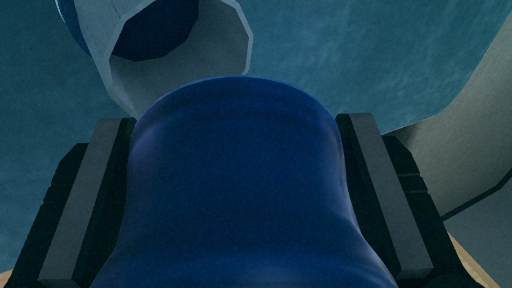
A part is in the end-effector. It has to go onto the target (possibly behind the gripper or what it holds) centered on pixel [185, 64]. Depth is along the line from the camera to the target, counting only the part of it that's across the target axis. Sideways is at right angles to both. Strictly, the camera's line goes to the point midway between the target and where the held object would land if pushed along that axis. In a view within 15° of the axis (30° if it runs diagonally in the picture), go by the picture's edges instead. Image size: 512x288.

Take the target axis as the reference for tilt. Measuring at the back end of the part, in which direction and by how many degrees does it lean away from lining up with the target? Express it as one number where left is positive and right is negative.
+24°

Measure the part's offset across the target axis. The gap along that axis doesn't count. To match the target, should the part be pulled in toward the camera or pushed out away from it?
Pulled in
